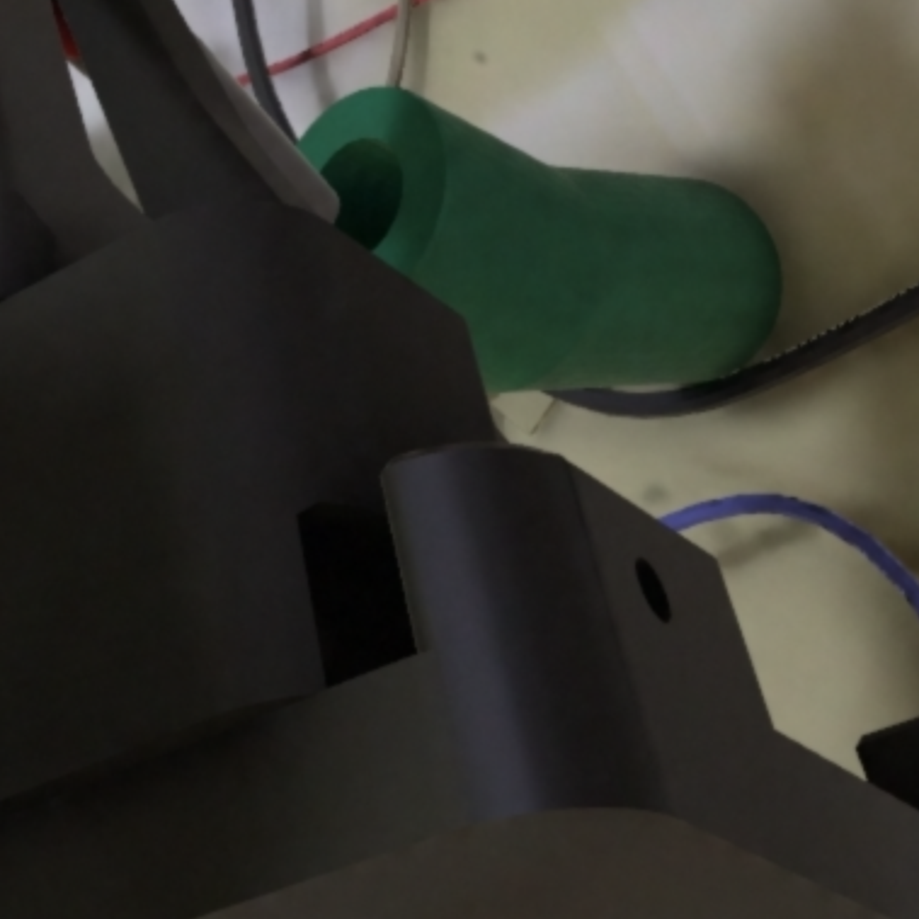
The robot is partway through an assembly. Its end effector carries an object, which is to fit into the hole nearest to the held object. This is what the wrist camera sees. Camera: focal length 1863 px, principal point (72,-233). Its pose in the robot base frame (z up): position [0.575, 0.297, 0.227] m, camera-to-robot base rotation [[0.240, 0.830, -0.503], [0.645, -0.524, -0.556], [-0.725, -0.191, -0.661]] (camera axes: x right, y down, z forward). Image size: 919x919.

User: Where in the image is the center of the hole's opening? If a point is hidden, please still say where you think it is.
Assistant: (353,200)
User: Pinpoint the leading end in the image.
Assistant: (317,215)
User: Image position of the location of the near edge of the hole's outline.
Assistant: (395,219)
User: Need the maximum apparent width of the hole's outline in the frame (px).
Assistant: 132 px
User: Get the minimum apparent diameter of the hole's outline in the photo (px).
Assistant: 88 px
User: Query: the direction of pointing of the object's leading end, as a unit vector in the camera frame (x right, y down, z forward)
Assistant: [0.63, 0.63, 0.45]
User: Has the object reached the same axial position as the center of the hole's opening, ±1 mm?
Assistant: no
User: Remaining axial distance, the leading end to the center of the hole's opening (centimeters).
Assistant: 0.74 cm
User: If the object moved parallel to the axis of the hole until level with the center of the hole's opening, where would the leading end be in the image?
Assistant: (366,239)
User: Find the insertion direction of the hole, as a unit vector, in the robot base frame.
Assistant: [0.32, 0.00, -0.95]
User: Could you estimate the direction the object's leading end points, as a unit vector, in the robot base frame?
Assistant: [0.45, -0.17, -0.88]
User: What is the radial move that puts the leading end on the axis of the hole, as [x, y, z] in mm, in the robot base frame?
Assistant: [-4.9, -1.2, -1.7]
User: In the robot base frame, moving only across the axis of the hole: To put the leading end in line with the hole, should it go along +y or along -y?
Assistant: -y
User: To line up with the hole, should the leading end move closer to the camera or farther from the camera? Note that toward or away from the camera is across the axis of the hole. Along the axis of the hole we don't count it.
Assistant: farther
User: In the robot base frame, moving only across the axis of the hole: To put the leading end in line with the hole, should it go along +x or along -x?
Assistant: -x
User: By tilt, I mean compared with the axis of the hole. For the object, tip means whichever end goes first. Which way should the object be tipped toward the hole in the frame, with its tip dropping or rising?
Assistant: rising
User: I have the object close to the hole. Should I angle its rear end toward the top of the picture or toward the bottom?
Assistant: Bottom
